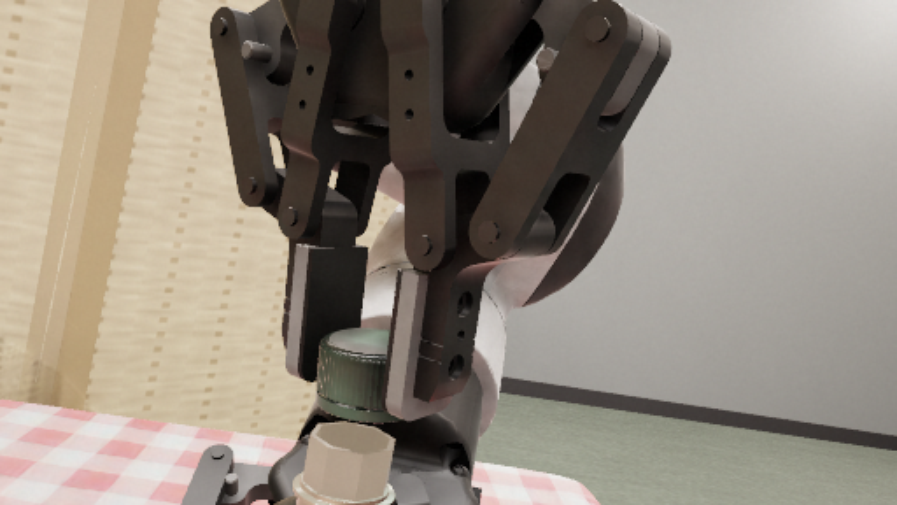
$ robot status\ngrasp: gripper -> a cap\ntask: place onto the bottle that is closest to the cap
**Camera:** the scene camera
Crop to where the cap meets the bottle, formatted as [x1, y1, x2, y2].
[280, 290, 490, 500]
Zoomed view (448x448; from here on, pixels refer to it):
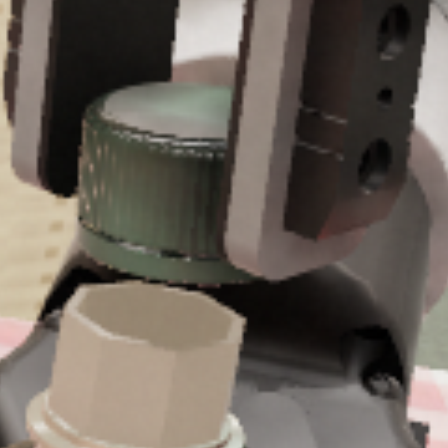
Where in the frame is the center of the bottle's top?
(155, 314)
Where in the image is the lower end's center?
(191, 240)
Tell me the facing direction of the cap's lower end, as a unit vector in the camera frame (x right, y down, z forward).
[-0.10, 0.98, 0.16]
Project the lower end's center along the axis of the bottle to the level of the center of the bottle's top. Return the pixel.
(176, 326)
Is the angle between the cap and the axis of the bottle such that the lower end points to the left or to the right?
right
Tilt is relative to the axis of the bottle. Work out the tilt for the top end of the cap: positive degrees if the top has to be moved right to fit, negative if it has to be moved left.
+4.5°
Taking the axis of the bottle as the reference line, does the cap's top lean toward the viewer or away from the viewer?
toward
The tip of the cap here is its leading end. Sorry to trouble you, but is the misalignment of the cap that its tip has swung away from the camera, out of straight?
Yes
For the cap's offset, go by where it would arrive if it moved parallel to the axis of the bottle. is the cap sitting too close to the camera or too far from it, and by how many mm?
too close to the camera, 3.3 mm
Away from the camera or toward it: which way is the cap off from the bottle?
toward
